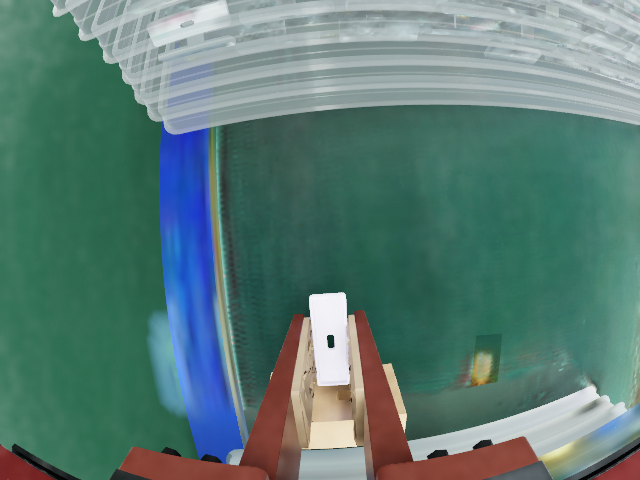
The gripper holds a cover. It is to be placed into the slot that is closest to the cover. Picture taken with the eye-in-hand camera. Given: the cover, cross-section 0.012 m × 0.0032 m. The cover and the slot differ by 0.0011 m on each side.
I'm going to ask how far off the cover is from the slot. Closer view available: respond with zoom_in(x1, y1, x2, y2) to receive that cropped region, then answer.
zoom_in(240, 260, 430, 450)
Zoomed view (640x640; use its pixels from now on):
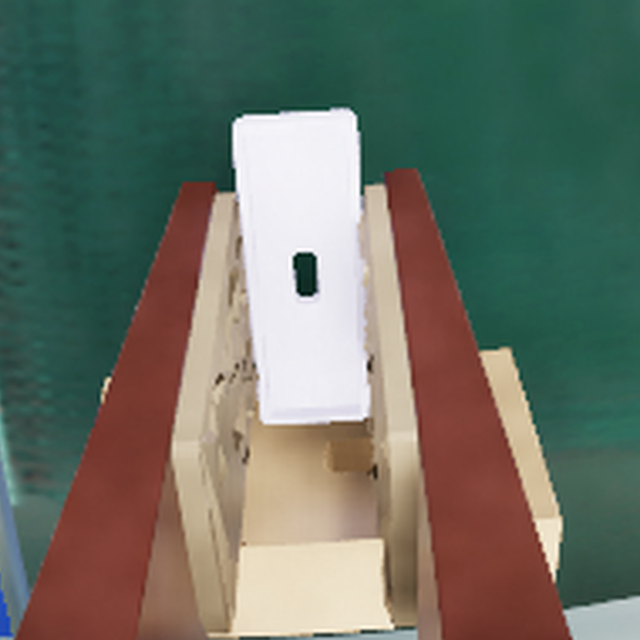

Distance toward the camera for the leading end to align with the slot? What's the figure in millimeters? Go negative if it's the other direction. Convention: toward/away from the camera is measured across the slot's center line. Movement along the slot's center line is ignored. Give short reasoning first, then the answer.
Leading end at (316, 415), slot at (388, 451)
Gap along the axis ≈ 7.0 mm
Pushed straight in, it lands at (320, 458)
Its miss has a component of 1.8 px toward the camera
Scale that way ≈ 5.89 px/mm
Offset = 1.8 / 5.89 = 0.3 mm
So: -0.3

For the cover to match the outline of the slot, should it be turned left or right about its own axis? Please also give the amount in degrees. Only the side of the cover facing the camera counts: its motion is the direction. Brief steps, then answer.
Across its leading end, its midline runs from (261, 417) to (370, 411)
Matched to the slot, that would run from (261, 418) to (370, 411)
So it's rolled about 1° left
So: Right, 1 degree

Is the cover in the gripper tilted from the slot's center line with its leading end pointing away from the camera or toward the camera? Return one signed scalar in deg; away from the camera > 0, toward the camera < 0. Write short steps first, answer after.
Leading end at (316, 415)
30 mm back along its center line: (298, 173)
If it were straight, that would be at (295, 184)
The difference has a component of 11.8 px away from the camera
At about 4.94 px/mm, that's 11.8 / 4.94 = 2.4 mm
Its back end leans asin(2.4 / 30) = 5° that way, so its leading end points toward the camera
So: -5

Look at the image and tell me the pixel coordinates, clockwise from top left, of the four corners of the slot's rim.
(324, 441), (446, 430), (453, 461), (326, 473)

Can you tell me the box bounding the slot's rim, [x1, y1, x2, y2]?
[324, 430, 453, 473]
